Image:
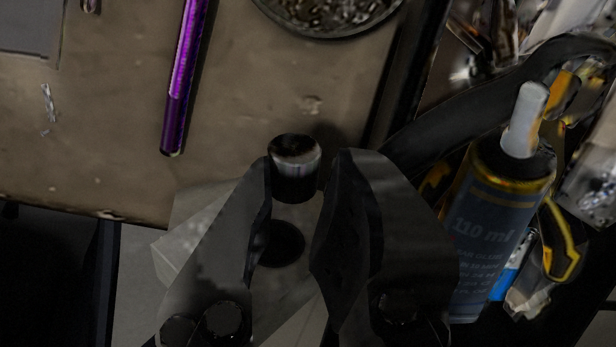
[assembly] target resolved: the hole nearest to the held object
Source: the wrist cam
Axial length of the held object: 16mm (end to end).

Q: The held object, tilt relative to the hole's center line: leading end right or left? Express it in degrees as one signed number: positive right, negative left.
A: 0.4

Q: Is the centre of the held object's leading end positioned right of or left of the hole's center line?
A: right

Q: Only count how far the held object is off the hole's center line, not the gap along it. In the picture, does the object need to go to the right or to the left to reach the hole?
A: It needs to go to the left.

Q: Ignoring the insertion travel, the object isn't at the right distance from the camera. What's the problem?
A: It's too close to the camera.

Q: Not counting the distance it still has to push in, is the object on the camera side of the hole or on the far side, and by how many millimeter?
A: On the camera side, 3.2 mm.

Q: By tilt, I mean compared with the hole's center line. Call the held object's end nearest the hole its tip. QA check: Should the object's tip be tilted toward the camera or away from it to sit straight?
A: The tip should be tilted 2.5° away from the camera.

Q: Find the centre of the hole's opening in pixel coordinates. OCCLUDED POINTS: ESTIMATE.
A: x=273, y=242

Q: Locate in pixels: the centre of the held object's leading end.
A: x=291, y=187

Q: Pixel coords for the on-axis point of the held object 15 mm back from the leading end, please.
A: x=295, y=150

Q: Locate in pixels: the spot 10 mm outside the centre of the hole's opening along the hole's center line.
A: x=275, y=225

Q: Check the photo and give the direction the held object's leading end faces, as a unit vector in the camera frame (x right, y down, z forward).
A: [-0.09, 0.69, 0.72]

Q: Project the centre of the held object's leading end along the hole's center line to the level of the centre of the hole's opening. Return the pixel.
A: x=284, y=251
